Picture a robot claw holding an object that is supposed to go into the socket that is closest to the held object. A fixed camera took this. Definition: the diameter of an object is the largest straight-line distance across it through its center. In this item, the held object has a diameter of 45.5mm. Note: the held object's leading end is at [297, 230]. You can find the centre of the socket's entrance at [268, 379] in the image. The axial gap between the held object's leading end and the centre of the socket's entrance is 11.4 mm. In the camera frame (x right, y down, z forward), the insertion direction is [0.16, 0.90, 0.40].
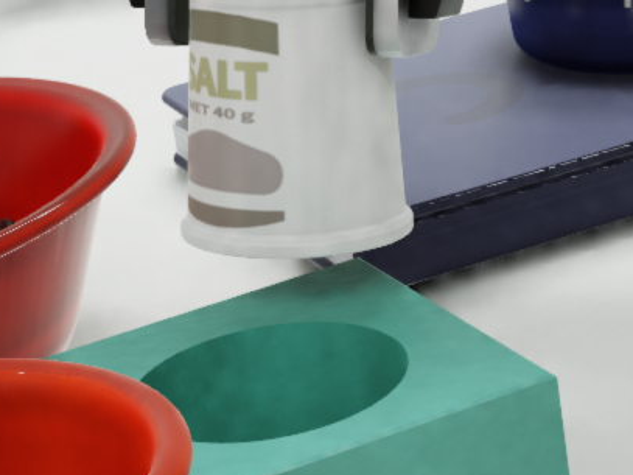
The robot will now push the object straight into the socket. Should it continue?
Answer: No. Tilt the object's rear end 7 degrees left and 6 degrees towards the camera, pivoting on its lower end. Shift the object 10.1 mm left and 43.5 mm towards the camera. Then slide it straight in.
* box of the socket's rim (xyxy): [130, 321, 408, 443]
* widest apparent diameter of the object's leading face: 233 px
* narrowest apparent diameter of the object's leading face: 56 px
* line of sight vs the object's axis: 76 degrees
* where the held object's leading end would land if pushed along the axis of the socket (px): [306, 284]
